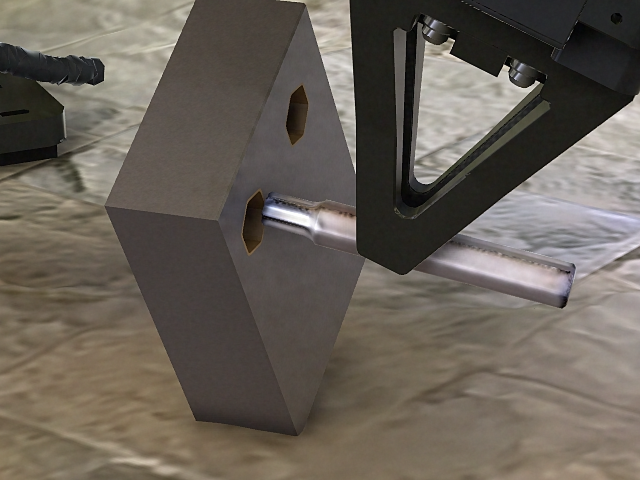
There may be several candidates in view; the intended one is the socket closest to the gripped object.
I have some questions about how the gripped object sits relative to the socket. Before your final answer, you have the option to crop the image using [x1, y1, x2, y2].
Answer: [200, 120, 360, 280]
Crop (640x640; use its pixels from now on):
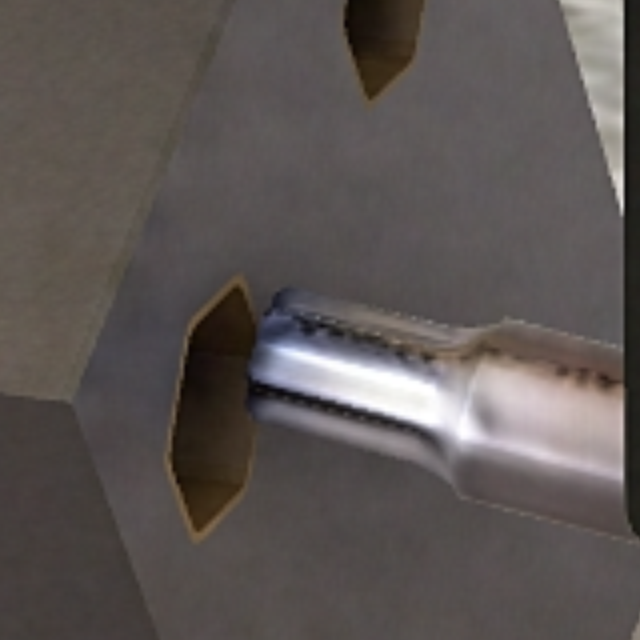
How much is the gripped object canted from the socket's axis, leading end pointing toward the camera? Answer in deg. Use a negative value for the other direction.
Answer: 12
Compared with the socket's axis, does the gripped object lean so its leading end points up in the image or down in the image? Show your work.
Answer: Leading end at [261, 350]
20 mm back along its center line: [586, 434]
If it were straight, that would be at [578, 391]
The difference has a component of 42.1 px down in the image
At about 17.08 px/mm, that's 42.1 / 17.08 = 2.5 mm
Its back end leans asin(2.5 / 20) = 7° that way, so its leading end points up in the image
Final answer: up
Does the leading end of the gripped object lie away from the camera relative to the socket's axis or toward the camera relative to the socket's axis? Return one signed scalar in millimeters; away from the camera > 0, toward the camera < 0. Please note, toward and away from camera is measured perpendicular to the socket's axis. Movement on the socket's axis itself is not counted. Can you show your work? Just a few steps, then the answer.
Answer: Leading end at [261, 350], socket at [218, 408]
Gap along the axis ≈ 1.0 mm
Pushed straight in, it lands at [245, 348]
Its miss has a component of 19.2 px away from the camera
Scale that way ≈ 6.1 px/mm
Offset = 19.2 / 6.1 = 3.1 mm
Final answer: 3.1
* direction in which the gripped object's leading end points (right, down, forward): [-0.96, -0.25, 0.14]
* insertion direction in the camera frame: [-0.93, -0.12, 0.33]
